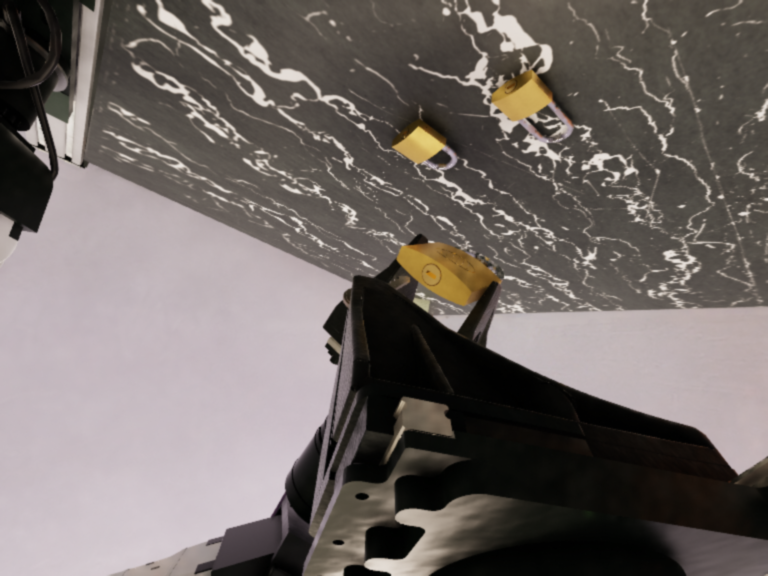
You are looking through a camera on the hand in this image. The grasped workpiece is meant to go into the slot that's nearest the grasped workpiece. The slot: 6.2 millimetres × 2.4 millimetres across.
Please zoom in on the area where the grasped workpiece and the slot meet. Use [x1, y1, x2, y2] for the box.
[370, 220, 470, 320]
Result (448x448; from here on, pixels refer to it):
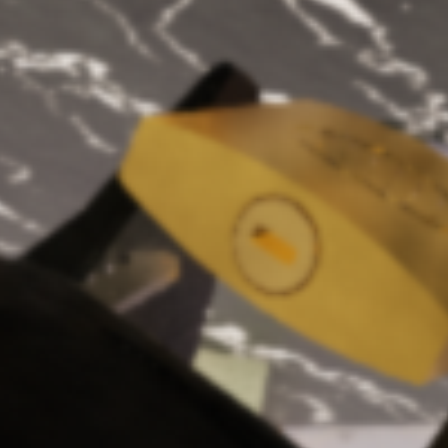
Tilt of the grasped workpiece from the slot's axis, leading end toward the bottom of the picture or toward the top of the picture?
up
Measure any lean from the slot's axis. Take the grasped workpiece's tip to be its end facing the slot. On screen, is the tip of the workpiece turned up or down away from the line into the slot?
up
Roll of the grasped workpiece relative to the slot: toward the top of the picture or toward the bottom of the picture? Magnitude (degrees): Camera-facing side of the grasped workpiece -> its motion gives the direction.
Unclear from this view: somewhere between 11.0° up and 17.0° down. I'd look again from closer, or from another side.
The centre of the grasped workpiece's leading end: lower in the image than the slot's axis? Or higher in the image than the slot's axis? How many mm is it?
higher, 1 mm
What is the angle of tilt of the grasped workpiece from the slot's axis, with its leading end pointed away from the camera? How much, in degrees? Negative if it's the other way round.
1.6
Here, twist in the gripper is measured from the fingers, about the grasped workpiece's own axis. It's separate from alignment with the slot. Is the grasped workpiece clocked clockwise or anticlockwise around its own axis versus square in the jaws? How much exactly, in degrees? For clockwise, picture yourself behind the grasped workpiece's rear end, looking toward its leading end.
Can't tell exactly from this view: probably between 15.0° clockwise and 13.0° anticlockwise. I'd look again from closer, or from another side.
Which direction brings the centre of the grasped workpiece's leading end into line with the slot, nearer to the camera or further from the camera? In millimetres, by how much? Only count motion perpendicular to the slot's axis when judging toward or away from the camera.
further, 1 mm
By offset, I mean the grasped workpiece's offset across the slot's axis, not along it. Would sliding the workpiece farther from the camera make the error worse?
No
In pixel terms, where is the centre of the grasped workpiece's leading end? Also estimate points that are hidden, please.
(171, 260)
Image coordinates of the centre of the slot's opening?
(274, 245)
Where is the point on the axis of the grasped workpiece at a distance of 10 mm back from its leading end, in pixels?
(121, 289)
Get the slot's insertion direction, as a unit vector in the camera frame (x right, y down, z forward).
[0.63, -0.15, 0.76]
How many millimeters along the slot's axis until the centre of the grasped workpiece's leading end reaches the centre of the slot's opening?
22 mm
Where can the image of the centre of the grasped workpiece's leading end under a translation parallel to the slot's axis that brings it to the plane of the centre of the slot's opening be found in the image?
(282, 236)
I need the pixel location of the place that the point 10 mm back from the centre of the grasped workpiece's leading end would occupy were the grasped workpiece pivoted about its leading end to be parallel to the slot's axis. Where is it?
(114, 273)
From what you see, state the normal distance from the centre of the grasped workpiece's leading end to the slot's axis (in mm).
2 mm
